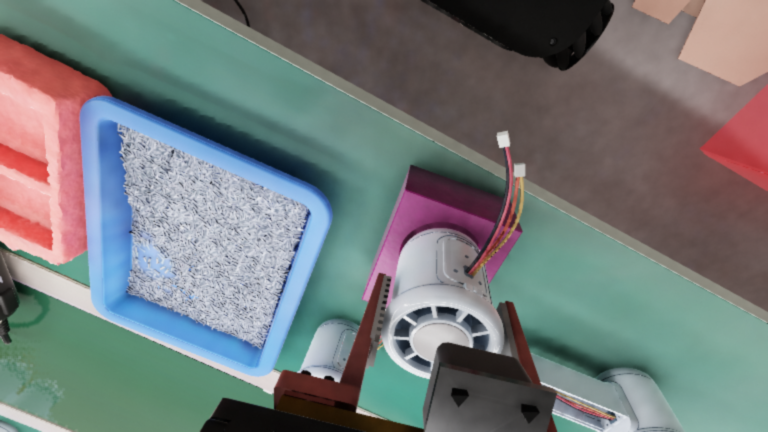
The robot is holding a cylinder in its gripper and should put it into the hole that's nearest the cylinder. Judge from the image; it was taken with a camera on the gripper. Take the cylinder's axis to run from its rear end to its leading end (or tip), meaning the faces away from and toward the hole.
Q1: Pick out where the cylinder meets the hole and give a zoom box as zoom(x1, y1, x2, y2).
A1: zoom(310, 170, 540, 400)
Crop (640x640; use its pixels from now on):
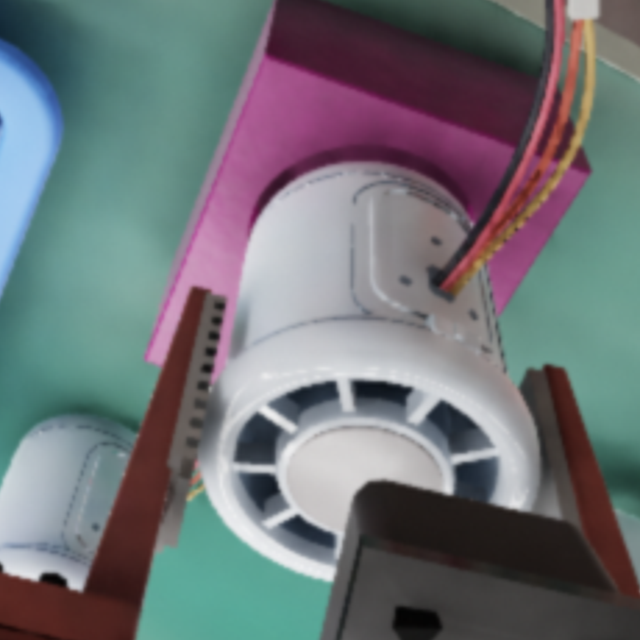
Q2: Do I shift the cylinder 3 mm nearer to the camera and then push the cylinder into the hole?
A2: Not yet. That move goes the wrong way. Move the cylinder 3 mm further from the camera. Then guide it straight in.
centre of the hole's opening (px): [361, 243]
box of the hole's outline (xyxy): [248, 144, 477, 333]
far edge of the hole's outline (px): [361, 333]
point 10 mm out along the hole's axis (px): [361, 270]
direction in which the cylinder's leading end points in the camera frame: [0.14, -0.48, 0.87]
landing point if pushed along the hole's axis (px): [363, 233]
